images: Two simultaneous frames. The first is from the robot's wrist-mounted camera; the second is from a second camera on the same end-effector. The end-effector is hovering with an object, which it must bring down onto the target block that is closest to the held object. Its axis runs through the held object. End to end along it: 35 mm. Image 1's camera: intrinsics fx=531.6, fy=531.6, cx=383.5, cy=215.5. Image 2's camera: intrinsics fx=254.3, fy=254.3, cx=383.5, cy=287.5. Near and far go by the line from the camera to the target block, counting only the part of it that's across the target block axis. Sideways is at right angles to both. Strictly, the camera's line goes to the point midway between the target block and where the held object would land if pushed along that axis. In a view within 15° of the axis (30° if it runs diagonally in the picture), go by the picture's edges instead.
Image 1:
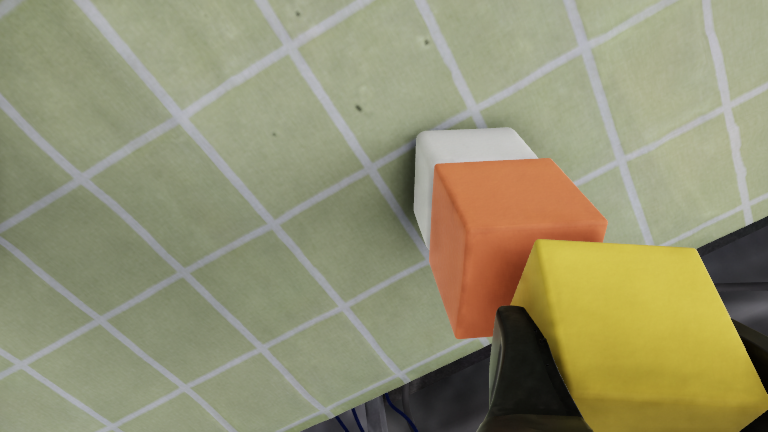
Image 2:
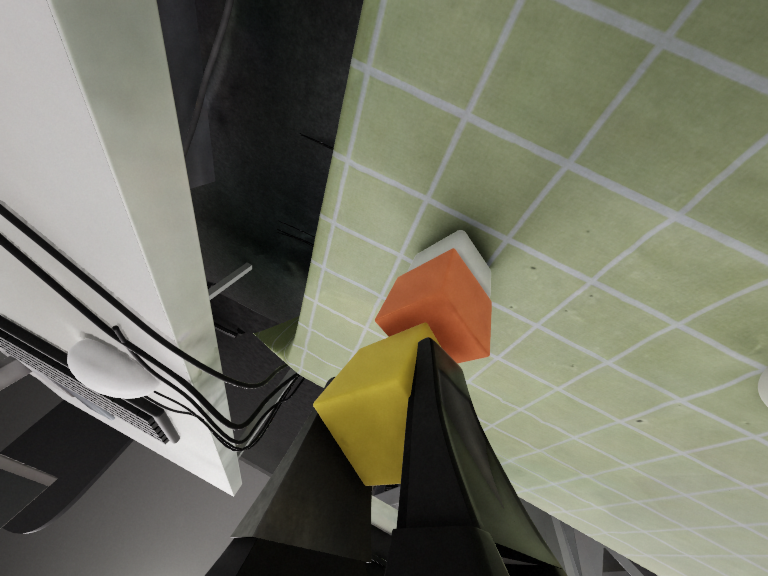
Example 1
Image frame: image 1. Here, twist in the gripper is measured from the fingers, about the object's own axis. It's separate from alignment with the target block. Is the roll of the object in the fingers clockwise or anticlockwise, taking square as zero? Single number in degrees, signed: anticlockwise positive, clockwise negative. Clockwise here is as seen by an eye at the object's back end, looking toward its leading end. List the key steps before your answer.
Across its leading end, its midline runs from (516, 284) to (663, 293)
Square in the fingers, that would run from (515, 287) to (664, 290)
So it's rolled about 3° clockwise
Final answer: -3
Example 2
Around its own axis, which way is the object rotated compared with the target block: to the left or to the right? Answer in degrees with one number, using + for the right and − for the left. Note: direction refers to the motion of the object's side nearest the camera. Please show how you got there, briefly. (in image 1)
Across its leading end, its midline runs from (516, 284) to (663, 293)
Matched to the target block, that would run from (515, 286) to (664, 291)
So it's rolled about 2° to the right
Final answer: 2
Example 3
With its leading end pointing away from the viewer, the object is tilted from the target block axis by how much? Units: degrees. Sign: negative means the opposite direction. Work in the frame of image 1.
-7
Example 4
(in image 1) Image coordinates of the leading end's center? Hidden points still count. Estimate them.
(589, 288)
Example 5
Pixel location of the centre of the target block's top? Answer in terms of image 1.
(529, 284)
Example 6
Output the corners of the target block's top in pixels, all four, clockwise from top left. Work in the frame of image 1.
(467, 230), (611, 220), (581, 331), (455, 342)
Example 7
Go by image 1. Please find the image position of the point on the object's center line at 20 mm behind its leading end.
(612, 367)
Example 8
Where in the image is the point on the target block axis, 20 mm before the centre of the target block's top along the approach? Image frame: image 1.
(561, 342)
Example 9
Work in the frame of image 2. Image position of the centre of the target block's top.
(428, 338)
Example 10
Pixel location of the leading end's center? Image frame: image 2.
(410, 369)
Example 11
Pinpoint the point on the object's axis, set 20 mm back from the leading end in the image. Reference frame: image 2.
(395, 403)
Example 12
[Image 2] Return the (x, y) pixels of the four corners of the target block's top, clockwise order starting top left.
(372, 320), (441, 291), (491, 357), (419, 373)
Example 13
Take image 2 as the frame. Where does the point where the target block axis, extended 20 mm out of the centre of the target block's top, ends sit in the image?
(417, 379)
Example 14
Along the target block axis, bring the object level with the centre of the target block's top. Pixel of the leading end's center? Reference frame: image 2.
(416, 352)
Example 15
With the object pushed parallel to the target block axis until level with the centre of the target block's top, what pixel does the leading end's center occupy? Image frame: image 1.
(572, 264)
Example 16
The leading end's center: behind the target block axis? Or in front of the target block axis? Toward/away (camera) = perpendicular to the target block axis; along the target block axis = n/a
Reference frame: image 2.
Behind
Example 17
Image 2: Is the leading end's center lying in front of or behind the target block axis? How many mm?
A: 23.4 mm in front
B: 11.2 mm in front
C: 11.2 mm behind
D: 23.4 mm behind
C
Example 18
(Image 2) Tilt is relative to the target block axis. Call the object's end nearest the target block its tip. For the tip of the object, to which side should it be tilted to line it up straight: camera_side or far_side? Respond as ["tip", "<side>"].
["tip", "camera_side"]
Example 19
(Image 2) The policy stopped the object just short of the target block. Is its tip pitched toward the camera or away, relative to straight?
Its tip is pitched away from the camera.
